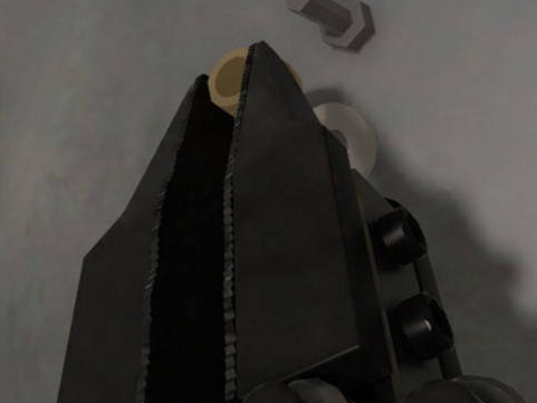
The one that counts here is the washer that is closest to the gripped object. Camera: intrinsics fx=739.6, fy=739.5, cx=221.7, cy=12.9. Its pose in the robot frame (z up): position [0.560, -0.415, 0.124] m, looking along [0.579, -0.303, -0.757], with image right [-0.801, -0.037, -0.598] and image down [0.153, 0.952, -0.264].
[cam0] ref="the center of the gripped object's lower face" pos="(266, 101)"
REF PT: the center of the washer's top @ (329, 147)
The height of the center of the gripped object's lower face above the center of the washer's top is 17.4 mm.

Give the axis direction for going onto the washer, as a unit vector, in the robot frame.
[0.00, 0.00, -1.00]
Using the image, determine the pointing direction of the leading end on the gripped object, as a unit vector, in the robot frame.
[-0.05, 0.26, -0.96]
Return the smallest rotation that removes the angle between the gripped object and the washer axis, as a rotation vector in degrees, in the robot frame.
[-15, -3, 0]
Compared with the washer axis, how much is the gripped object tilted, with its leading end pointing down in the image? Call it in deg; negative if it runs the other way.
13
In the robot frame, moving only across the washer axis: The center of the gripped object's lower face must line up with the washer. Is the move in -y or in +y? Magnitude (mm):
+y, 5.3 mm
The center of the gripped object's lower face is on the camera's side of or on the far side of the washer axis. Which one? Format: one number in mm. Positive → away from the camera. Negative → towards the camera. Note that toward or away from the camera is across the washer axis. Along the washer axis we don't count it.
3.4
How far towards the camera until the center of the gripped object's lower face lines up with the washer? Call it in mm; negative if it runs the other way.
3.4
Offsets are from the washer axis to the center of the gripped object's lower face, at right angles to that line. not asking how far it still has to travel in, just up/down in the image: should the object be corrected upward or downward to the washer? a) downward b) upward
a
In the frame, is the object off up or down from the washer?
up
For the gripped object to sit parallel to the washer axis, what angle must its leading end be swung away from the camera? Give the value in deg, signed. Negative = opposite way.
8
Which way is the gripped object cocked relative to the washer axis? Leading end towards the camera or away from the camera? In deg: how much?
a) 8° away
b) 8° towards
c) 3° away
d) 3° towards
b
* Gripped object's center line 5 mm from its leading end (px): (248, 88)
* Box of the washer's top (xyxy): [291, 102, 370, 194]
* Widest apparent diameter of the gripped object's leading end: 87 px
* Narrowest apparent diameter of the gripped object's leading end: 61 px
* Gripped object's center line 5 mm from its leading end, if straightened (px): (248, 95)
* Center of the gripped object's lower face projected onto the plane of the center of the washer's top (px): (320, 118)
